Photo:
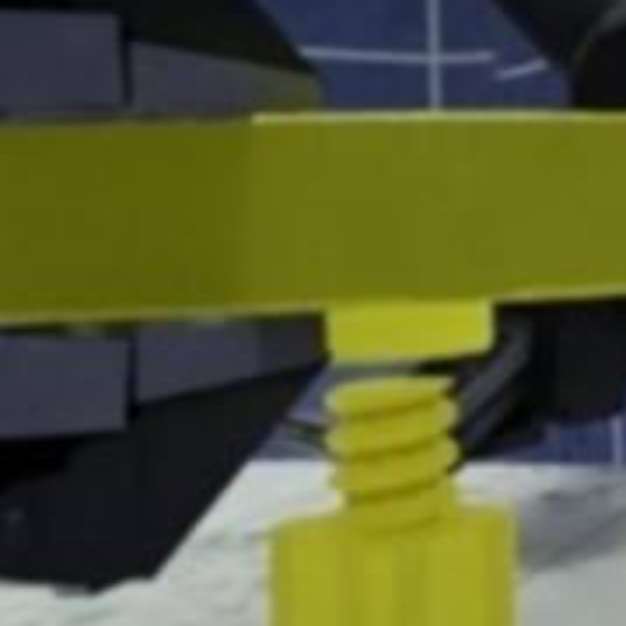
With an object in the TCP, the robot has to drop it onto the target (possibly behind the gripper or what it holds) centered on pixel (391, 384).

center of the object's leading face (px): (371, 352)
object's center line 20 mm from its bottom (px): (368, 238)
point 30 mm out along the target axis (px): (387, 211)
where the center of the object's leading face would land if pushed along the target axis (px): (371, 384)
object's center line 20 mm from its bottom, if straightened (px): (369, 238)

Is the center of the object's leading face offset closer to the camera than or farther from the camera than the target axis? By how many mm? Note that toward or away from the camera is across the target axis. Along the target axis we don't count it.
Can't tell exactly from this view: somewhere between 12.0 mm closer and 8.0 mm farther. A closer look or another angle would help.

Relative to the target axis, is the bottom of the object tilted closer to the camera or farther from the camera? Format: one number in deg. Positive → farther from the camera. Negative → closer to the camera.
-1
